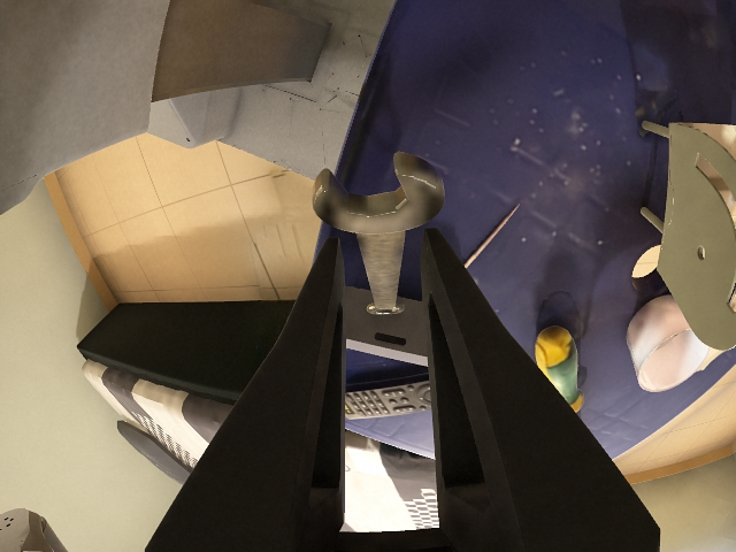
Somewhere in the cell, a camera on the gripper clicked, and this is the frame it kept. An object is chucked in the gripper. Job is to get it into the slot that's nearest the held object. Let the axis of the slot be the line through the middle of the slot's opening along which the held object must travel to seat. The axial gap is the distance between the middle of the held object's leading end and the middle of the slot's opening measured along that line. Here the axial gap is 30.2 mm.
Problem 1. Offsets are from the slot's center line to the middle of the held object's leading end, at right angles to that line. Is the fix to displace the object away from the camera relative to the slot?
No
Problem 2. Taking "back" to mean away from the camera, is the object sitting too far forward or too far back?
too far back
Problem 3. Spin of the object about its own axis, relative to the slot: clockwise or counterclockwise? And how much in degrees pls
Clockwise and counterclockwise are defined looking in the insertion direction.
16° counterclockwise
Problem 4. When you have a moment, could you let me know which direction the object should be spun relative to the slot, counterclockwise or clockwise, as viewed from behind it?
Clockwise
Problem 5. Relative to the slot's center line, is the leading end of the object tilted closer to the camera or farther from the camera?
farther
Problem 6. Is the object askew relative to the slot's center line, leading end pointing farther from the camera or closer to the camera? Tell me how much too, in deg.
14° farther
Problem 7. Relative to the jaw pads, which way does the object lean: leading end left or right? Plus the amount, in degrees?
2° right
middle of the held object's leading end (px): (385, 311)
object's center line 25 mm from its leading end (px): (385, 301)
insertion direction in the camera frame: [0.07, 0.49, 0.87]
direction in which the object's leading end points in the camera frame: [0.06, 0.27, 0.96]
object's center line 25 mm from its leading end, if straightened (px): (384, 288)
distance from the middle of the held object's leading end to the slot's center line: 5.2 mm
